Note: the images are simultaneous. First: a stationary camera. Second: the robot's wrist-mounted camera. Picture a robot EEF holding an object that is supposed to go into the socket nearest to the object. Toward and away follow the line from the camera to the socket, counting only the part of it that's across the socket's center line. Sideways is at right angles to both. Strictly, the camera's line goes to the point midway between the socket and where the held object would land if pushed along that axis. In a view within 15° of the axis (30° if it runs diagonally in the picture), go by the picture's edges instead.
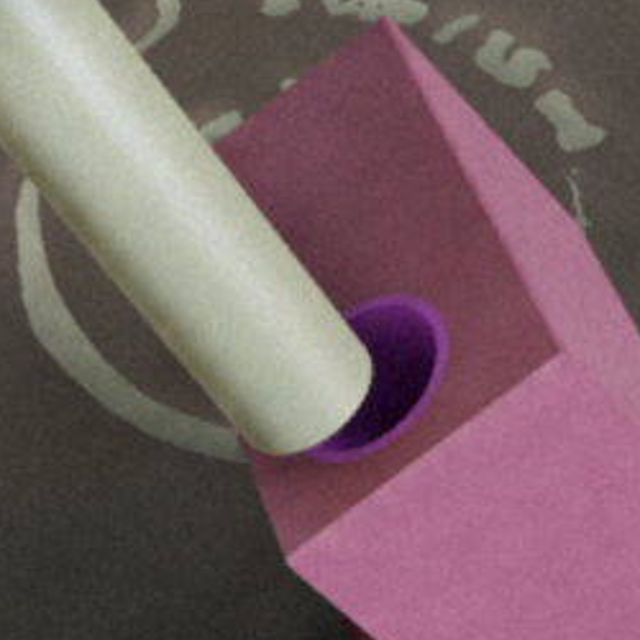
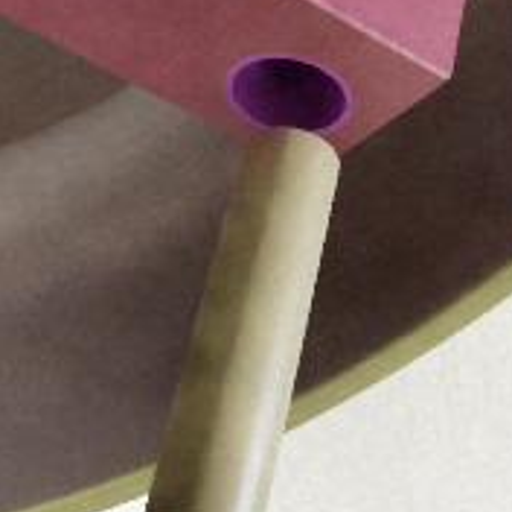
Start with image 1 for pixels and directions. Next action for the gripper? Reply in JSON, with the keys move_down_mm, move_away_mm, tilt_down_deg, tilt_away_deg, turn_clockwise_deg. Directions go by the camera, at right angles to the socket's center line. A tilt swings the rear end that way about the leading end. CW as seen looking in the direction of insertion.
{"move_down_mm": -3.5, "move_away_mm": 2.4, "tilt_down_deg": 7, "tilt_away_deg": -1, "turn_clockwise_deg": 0}
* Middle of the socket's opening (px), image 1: [364, 377]
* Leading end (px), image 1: [306, 394]
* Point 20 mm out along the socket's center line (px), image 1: [195, 217]
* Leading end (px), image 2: [290, 161]
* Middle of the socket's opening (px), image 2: [288, 96]
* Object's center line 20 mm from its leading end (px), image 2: [251, 321]
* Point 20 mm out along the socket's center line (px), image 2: [245, 265]
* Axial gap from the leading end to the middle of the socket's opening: 5 mm
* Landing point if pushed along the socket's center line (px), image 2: [299, 122]
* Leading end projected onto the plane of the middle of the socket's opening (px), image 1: [346, 431]
